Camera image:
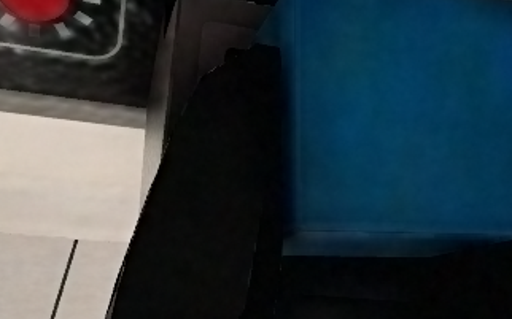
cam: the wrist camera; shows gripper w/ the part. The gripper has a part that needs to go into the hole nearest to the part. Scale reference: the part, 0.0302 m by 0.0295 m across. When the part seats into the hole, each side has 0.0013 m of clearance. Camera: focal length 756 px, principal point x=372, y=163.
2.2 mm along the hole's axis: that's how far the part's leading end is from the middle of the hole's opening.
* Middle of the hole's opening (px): x=324, y=164
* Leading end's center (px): x=339, y=158
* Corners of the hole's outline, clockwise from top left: x=225, y=46, x=425, y=81, x=420, y=278, x=205, y=262
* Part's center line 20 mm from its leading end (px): x=389, y=126
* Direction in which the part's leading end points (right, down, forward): [-0.36, 0.20, 0.91]
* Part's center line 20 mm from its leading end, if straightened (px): x=389, y=125
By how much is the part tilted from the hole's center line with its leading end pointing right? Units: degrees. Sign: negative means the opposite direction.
0
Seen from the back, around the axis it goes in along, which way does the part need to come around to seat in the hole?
Clockwise
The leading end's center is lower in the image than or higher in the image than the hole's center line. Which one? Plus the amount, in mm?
0.5 mm higher
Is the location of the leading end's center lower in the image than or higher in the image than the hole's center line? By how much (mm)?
0.5 mm higher
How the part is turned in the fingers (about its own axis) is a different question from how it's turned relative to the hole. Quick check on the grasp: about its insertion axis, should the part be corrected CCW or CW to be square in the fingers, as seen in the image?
CW
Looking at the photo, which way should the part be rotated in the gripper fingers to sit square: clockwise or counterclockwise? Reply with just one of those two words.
clockwise
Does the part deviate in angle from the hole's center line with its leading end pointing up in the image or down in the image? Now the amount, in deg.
0°
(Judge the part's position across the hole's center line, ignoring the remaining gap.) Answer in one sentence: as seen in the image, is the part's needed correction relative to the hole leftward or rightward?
Its needed correction is leftward.
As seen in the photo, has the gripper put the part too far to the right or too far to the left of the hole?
It has put it too far to the right.
